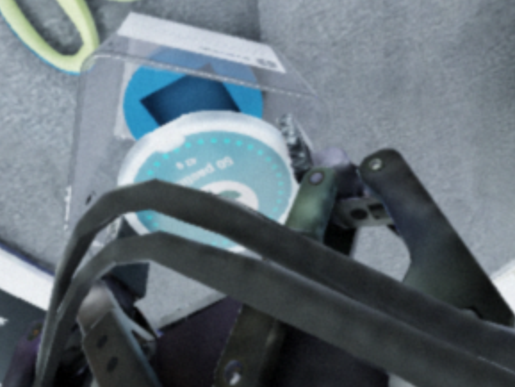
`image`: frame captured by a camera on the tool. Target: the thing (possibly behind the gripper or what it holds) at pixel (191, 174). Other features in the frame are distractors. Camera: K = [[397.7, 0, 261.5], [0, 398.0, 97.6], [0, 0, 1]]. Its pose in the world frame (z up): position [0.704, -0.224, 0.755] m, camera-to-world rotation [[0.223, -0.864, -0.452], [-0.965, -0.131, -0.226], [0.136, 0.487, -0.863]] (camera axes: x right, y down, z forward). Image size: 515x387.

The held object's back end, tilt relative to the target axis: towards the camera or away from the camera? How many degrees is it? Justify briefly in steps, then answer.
Leading end at [213, 187]
10 mm back along its center line: [214, 204]
If it were straight, that would be at [214, 204]
The difference has a component of 0.1 px away from the camera
At about 1.83 px/mm, that's 0.1 / 1.83 = 0.1 mm
Its back end leans asin(0.1 / 10) = 1° that way, so its leading end points towards the camera
=> 1° away
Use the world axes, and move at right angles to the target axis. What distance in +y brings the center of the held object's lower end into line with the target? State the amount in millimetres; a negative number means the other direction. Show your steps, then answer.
Move right ≈ -9.5 mm, along [0.16, -0.99, 0.00]
Move away from the camera ≈ -1.0 mm, along [-0.99, -0.16, 0.00]
y: -9.5 × -0.99 + -1.0 × -0.16 = 9.6 mm
=> 9.6
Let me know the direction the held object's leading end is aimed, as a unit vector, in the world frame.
[0.01, 0.01, -1.00]
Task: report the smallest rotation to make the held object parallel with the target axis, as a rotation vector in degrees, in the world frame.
[0, 0, 0]
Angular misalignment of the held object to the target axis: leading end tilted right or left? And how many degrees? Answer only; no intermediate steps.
0°
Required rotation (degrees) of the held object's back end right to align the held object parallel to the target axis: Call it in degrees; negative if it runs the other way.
0
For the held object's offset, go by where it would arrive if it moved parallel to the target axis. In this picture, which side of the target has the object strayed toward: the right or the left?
It has strayed toward the right.
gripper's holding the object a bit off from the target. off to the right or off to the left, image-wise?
to the right
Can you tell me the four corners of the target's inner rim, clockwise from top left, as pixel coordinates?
[88, 52], [328, 104], [261, 257], [65, 238]
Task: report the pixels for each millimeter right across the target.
2.3
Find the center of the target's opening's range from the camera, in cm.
18.1 cm
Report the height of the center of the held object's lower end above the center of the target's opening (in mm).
8.0
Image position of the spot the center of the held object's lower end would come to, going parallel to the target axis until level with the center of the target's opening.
[212, 175]
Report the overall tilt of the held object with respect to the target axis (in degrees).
0
